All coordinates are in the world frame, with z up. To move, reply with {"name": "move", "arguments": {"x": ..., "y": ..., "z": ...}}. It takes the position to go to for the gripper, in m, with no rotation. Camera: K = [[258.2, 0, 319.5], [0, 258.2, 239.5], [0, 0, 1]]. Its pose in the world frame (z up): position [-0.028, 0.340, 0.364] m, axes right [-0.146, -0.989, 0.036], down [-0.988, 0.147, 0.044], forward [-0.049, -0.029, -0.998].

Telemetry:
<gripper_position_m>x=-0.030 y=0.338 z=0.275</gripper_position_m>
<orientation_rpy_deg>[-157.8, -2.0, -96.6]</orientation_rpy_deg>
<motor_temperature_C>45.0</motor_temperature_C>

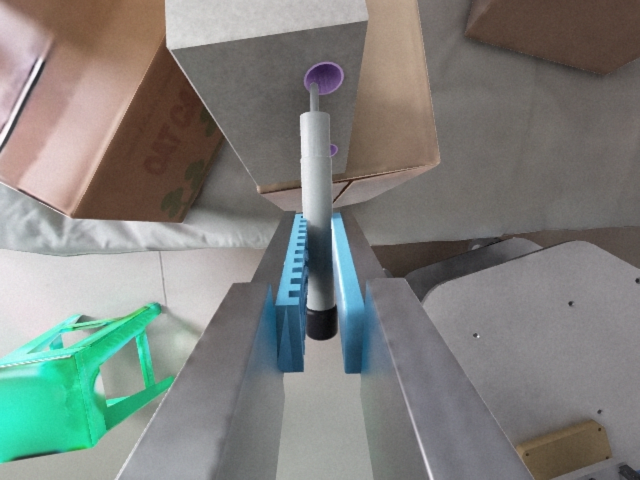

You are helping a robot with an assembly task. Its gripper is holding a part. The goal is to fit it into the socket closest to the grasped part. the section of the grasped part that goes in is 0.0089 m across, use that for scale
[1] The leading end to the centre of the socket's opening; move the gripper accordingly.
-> {"name": "move", "arguments": {"x": -0.030, "y": 0.335, "z": 0.275}}

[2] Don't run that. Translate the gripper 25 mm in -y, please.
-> {"name": "move", "arguments": {"x": -0.030, "y": 0.313, "z": 0.275}}
